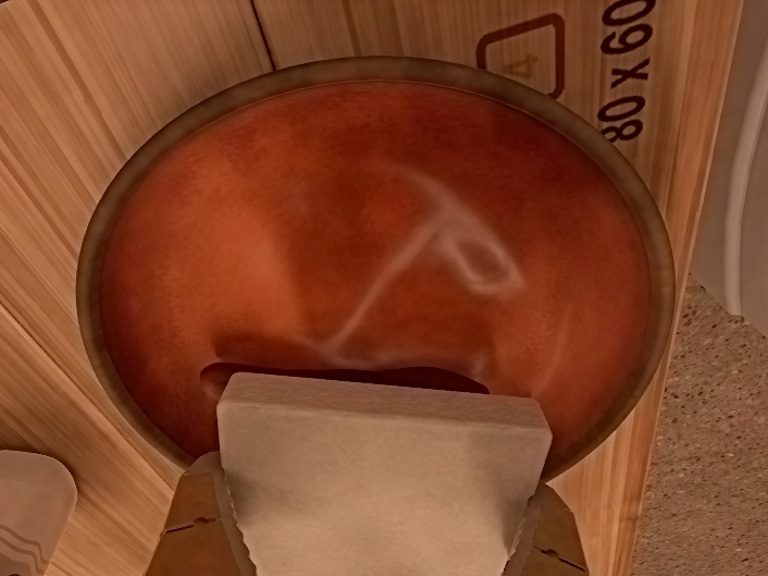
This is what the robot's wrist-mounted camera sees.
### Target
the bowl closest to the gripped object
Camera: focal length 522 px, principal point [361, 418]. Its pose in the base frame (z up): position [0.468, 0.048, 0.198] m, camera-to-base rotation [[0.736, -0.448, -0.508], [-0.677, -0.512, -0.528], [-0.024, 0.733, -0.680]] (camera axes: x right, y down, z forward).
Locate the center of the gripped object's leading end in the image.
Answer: [376, 479]
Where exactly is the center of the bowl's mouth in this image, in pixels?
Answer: [370, 380]
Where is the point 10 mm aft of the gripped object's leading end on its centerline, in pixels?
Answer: [375, 499]
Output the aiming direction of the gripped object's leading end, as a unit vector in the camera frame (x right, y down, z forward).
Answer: [0.04, -0.56, 0.82]
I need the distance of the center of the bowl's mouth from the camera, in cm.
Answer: 19.5 cm
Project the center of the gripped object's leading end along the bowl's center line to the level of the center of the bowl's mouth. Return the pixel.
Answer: [376, 404]
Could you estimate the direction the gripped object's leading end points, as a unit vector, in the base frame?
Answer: [-0.14, -0.18, -0.98]
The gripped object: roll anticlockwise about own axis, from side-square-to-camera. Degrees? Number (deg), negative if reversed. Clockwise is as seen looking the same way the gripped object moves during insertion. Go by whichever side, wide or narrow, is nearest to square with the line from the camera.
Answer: -4
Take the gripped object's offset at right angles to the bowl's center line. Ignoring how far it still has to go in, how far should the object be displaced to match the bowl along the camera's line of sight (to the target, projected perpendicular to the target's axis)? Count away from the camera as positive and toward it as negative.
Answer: -12.6 mm
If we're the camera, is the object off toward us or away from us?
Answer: away from us
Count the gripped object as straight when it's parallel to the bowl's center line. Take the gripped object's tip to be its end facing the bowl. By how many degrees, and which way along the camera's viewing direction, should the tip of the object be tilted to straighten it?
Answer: 13° toward the camera
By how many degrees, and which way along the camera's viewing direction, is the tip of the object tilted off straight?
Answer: 13° away from the camera
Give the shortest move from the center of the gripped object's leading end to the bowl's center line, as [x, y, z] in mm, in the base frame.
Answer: [6.6, 11.1, 0.0]
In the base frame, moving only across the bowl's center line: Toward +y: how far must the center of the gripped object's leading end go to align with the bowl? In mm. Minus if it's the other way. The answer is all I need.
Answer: 11.1
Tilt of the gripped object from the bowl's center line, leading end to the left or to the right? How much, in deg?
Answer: Right, 1 deg
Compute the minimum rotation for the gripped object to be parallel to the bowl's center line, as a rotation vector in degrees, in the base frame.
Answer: [10, -8, 0]
